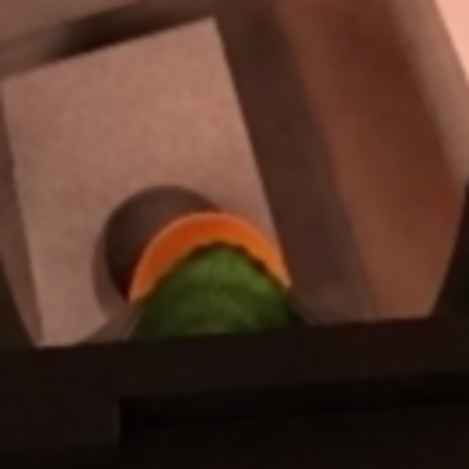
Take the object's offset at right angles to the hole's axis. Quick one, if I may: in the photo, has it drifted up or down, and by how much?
Down, 4.2 mm
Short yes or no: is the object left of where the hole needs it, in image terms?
No
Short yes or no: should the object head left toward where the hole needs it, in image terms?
Yes
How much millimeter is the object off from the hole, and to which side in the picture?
10.9 mm to the right
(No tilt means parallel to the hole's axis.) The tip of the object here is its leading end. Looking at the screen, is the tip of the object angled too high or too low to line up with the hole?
Too low
